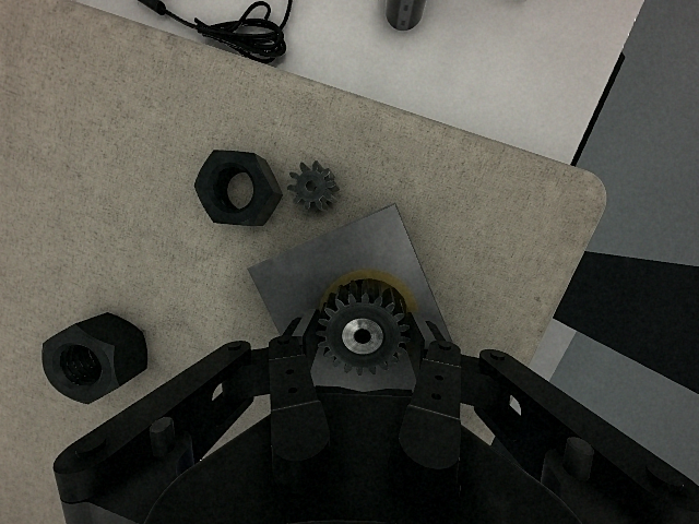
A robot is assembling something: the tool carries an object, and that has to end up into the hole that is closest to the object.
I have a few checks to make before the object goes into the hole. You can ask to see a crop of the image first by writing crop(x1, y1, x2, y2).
crop(280, 220, 440, 380)
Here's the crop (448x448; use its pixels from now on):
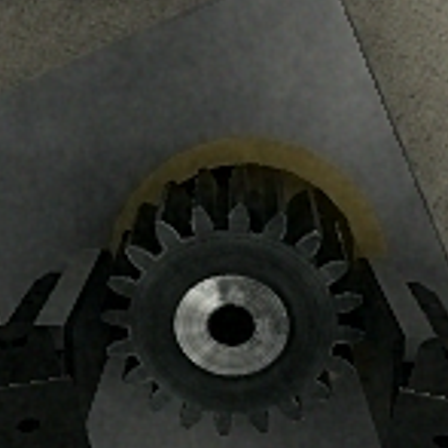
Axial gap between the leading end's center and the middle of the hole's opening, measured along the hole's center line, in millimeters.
4.5 mm
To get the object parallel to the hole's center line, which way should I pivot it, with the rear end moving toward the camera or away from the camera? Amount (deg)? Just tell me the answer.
toward, 8 degrees
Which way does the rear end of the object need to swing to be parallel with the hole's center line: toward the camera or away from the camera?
toward
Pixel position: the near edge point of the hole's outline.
(247, 163)
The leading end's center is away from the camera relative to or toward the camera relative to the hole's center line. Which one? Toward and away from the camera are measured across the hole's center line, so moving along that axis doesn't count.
toward
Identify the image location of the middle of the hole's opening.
(246, 276)
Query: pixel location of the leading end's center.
(232, 273)
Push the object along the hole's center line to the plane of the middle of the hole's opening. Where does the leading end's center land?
(232, 266)
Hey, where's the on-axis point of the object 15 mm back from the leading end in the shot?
(231, 311)
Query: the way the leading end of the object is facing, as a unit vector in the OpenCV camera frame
[0.06, -0.29, 0.95]
